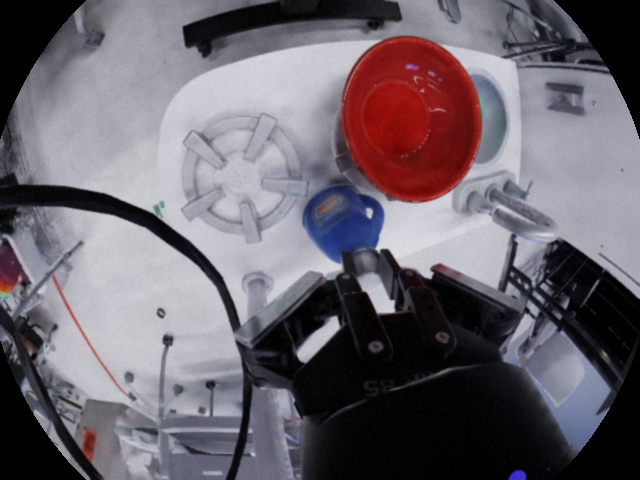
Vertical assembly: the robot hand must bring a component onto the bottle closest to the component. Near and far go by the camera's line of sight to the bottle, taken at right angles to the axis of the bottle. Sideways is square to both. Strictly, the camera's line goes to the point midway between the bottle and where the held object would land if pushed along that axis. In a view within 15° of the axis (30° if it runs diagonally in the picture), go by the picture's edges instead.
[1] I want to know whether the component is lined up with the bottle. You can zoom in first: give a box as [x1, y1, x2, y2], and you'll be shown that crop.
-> [290, 220, 390, 320]
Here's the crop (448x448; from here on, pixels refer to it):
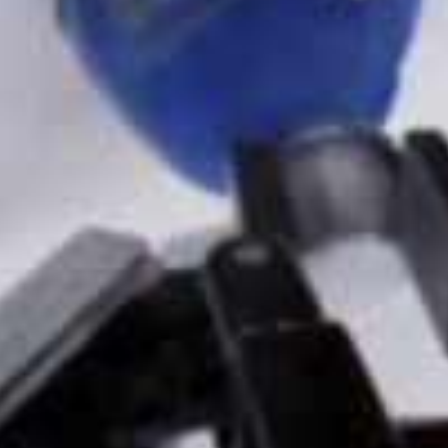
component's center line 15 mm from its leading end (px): [340, 235]
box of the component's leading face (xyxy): [253, 115, 402, 227]
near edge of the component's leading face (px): [293, 124]
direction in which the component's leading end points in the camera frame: [0.01, -0.61, 0.79]
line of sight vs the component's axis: 43.1 degrees
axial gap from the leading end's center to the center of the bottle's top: 11.4 mm
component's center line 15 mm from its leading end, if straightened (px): [361, 222]
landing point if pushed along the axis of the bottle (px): [305, 141]
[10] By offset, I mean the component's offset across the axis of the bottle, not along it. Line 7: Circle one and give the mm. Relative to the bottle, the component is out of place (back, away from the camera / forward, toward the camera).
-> Back, away from the camera, 2.2 mm
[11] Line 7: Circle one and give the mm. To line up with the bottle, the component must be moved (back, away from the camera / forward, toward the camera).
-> Forward, toward the camera, 2.2 mm
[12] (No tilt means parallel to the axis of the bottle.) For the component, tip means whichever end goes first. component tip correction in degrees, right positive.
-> -15.7
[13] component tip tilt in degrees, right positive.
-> 15.7
